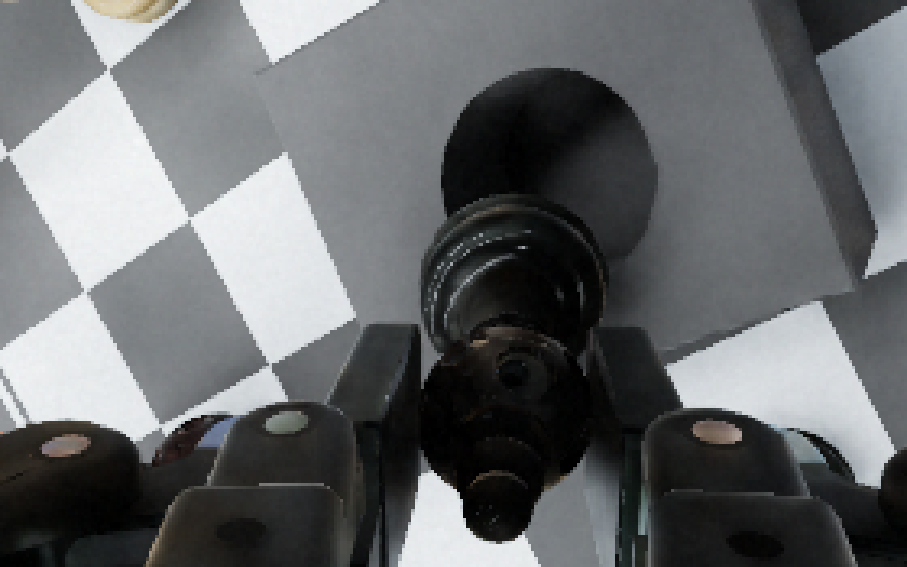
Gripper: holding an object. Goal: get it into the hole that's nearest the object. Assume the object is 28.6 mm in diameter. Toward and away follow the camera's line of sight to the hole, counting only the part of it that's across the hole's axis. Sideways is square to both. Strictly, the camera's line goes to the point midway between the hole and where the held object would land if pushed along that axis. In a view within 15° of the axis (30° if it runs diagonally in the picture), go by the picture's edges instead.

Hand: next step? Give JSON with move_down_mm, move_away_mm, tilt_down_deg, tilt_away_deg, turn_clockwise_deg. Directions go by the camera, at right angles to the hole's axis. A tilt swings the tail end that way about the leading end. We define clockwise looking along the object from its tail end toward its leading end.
{"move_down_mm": -11.4, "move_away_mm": -8.8, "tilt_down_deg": -17, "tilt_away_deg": 13, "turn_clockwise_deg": 0}
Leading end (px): (512, 283)
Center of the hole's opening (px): (544, 185)
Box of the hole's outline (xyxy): [441, 67, 657, 295]
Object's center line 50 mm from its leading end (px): (508, 439)
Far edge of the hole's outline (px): (451, 233)
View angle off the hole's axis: 19°
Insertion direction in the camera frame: [0.43, -0.30, 0.85]
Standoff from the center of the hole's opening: 7.3 mm
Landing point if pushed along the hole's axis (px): (527, 274)
